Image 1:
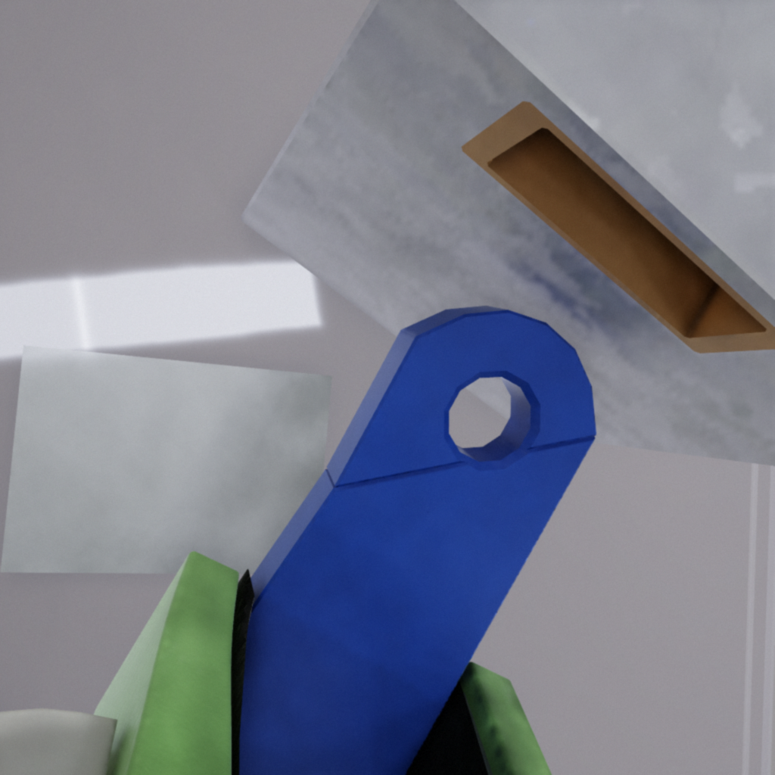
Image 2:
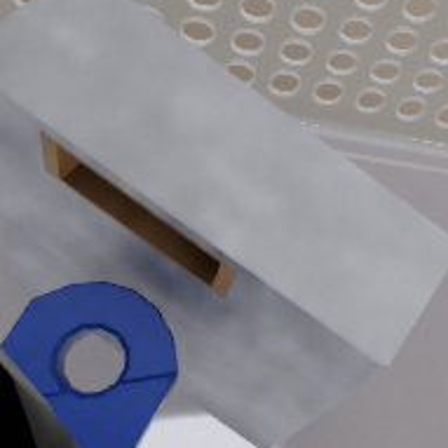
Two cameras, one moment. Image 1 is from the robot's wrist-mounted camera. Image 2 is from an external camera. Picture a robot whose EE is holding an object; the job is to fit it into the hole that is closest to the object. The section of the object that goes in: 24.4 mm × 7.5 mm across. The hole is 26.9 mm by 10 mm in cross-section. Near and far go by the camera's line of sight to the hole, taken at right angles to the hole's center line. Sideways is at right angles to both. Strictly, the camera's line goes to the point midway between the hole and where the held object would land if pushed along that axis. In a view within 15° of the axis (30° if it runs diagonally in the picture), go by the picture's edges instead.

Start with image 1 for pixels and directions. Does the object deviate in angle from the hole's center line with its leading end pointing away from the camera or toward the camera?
Toward
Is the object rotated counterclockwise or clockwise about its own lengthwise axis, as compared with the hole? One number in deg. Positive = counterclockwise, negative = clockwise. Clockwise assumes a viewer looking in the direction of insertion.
1
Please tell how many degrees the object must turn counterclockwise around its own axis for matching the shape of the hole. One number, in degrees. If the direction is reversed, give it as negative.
-1
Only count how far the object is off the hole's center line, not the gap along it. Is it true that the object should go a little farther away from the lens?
No
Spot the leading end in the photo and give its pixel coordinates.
(536, 321)
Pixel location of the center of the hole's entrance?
(624, 246)
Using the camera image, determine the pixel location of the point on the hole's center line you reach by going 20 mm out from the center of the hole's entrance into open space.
(510, 437)
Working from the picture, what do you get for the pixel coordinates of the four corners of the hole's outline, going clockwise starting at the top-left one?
(485, 163), (544, 125), (769, 331), (686, 338)
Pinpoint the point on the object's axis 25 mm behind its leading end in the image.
(421, 512)
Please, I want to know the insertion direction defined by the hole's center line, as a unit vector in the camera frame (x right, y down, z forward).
[0.53, -0.83, 0.18]
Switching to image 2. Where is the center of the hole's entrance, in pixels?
(137, 219)
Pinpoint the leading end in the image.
(139, 295)
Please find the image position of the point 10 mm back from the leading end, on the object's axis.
(101, 350)
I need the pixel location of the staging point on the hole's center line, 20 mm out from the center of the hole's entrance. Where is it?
(31, 329)
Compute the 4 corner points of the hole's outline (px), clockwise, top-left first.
(56, 144), (221, 263), (211, 287), (59, 178)
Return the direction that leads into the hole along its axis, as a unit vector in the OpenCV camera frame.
[0.47, -0.70, 0.53]
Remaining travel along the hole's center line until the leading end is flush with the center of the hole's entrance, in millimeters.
3.4 mm
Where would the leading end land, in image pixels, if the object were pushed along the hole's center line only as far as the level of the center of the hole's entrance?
(153, 279)
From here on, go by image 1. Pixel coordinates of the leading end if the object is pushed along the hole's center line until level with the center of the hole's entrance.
(550, 297)
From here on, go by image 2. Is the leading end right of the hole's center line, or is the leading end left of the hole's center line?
Right
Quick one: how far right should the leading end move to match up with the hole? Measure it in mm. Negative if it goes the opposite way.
-7.7
